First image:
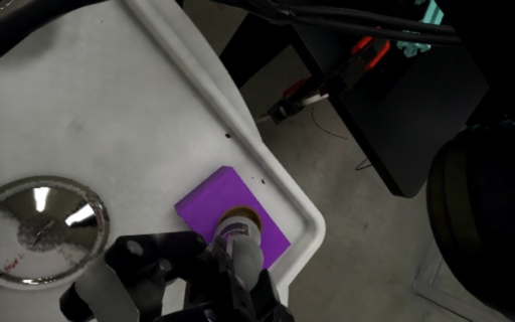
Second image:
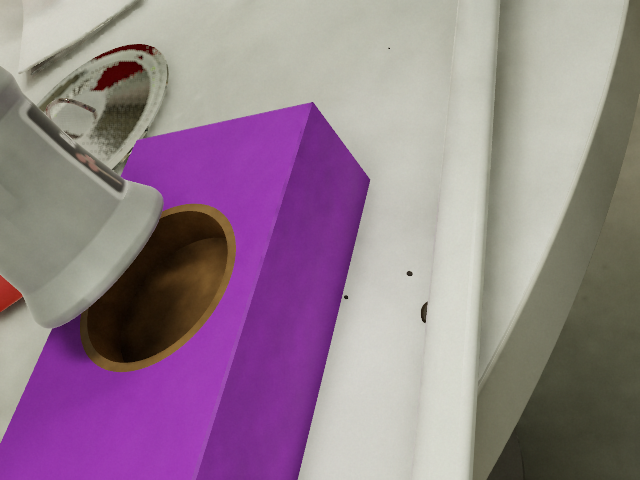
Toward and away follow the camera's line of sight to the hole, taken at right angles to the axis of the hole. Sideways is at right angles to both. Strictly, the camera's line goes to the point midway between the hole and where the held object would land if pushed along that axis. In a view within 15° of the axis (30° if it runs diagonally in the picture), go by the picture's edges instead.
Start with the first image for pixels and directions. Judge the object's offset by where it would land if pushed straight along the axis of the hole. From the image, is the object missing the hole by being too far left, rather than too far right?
Yes
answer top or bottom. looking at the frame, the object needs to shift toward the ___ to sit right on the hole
top
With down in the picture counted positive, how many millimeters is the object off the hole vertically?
4 mm
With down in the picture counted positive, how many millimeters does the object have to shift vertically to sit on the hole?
-4 mm
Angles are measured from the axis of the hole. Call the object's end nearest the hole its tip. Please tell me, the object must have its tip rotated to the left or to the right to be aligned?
To the left.
